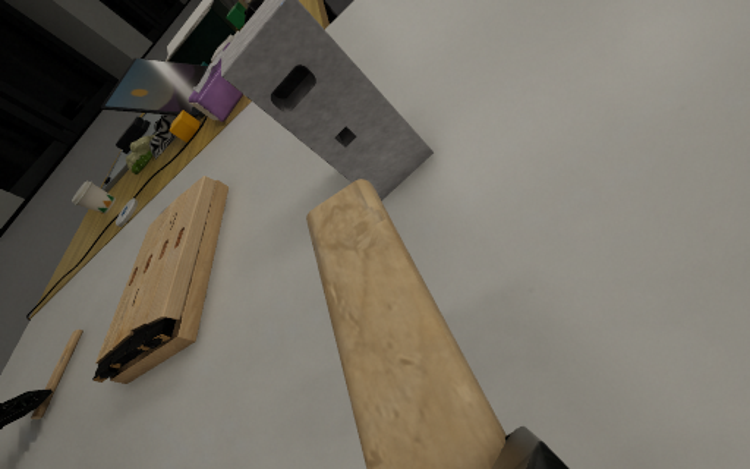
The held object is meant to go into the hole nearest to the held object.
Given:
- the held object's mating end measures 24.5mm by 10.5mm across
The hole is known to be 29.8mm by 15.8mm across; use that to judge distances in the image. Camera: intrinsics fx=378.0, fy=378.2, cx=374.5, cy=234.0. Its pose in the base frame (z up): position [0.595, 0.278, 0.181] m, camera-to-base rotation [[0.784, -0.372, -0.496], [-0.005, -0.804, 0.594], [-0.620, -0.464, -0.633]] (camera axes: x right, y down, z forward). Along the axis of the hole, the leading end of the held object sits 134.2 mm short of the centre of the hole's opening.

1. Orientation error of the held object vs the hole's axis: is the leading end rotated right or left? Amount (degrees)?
right, 1°
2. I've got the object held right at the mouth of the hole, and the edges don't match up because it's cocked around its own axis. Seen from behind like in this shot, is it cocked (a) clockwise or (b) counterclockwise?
a
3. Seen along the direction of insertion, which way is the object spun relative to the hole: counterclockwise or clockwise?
It's spun clockwise.
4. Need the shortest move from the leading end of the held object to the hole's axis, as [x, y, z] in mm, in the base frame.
[-2.9, -1.1, -5.9]
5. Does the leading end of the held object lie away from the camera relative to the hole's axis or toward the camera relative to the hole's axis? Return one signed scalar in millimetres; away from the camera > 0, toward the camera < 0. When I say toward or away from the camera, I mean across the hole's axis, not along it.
-6.7
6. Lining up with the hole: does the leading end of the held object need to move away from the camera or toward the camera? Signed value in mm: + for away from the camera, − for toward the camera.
6.7
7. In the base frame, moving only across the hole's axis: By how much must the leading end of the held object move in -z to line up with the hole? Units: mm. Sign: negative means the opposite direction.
5.9
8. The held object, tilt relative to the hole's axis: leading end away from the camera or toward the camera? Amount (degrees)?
away, 1°
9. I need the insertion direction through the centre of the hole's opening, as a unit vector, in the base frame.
[-0.37, 0.93, 0.00]
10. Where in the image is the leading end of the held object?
(340, 204)
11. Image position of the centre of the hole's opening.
(293, 89)
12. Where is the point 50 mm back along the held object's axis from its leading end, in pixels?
(385, 323)
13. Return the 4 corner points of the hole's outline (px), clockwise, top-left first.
(300, 60), (319, 80), (287, 115), (266, 98)
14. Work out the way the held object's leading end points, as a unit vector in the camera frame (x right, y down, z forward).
[-0.27, -0.60, 0.75]
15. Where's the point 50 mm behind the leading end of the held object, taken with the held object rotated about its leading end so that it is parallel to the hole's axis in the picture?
(389, 324)
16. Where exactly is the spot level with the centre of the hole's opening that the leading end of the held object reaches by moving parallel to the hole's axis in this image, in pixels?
(289, 78)
